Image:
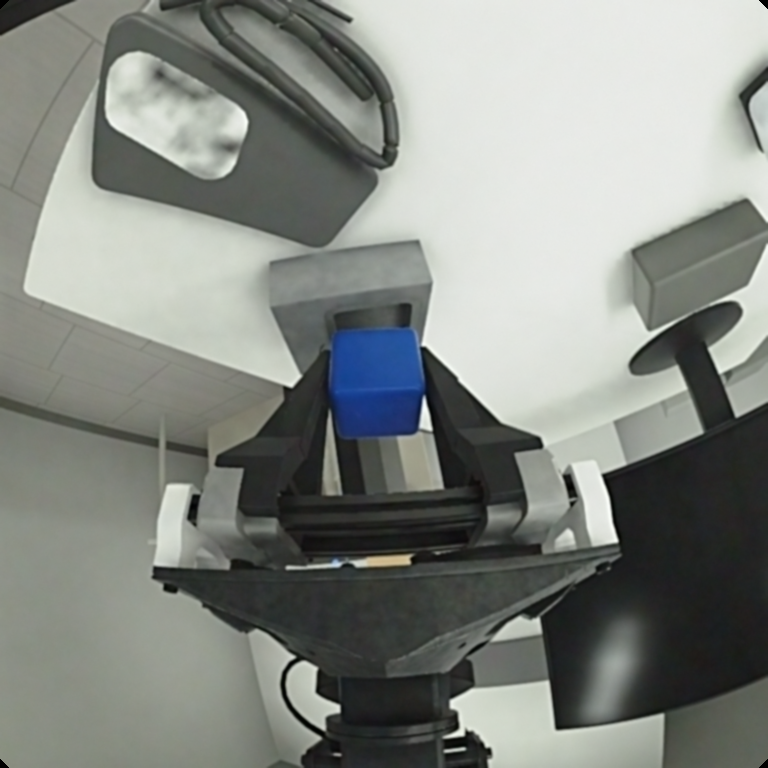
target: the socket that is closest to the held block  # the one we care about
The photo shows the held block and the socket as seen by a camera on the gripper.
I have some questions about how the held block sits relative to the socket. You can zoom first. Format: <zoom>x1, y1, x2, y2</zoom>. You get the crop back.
<zoom>270, 260, 470, 460</zoom>
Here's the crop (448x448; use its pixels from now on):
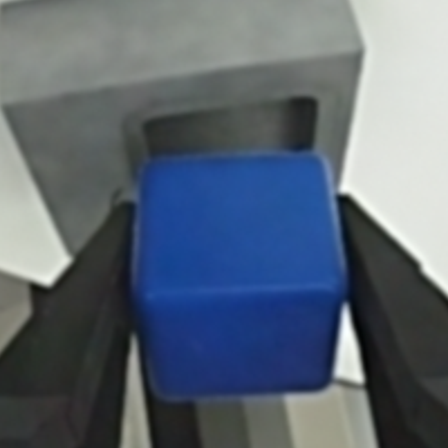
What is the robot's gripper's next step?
Tilt the held block's tail end 6° right and 16° away from the camera, pivoting on its leading end. Move the held block 2 mm right and 5 mm away from the camera. Then slide it straight in.
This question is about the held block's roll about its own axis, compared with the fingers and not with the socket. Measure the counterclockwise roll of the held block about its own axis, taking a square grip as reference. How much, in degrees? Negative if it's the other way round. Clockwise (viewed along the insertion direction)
-2
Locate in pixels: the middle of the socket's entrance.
(231, 154)
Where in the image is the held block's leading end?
(234, 211)
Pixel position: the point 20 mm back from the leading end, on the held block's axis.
(238, 278)
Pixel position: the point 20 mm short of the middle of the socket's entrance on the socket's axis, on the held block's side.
(245, 225)
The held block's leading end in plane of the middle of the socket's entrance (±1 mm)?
no
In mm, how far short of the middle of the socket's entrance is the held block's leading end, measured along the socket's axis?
18 mm
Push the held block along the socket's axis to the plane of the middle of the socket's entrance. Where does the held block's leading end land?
(222, 146)
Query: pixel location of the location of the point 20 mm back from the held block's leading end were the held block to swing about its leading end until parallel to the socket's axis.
(249, 290)
